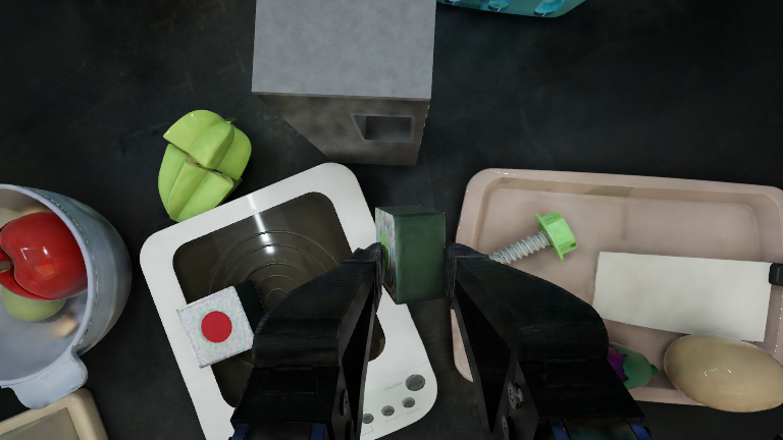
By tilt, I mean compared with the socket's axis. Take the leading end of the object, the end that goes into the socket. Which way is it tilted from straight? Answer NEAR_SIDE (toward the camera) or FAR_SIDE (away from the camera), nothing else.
NEAR_SIDE

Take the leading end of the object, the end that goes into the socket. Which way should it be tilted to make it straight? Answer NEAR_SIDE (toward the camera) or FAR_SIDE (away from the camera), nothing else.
FAR_SIDE

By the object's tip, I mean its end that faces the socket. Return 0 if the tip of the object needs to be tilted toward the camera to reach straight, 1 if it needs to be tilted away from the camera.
1

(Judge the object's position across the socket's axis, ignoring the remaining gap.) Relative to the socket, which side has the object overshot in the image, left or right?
Right

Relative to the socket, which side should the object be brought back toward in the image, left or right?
Left

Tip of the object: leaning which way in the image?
Left

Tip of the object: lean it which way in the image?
Right

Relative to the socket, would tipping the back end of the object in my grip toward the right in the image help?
No
